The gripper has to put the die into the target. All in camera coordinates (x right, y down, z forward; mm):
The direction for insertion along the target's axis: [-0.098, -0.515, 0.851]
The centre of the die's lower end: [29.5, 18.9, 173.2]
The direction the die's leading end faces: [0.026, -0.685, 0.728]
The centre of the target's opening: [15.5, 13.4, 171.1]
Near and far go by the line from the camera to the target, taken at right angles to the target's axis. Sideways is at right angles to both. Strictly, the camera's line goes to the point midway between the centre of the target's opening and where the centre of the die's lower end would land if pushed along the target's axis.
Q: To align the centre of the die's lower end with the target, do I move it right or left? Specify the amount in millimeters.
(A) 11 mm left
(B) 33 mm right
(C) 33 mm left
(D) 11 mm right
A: A

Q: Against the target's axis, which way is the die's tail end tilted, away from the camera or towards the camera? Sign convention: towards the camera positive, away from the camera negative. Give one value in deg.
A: -9

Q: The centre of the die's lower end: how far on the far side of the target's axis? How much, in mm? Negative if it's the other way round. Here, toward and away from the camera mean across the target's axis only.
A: 10

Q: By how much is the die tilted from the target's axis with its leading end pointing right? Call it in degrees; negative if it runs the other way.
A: 11
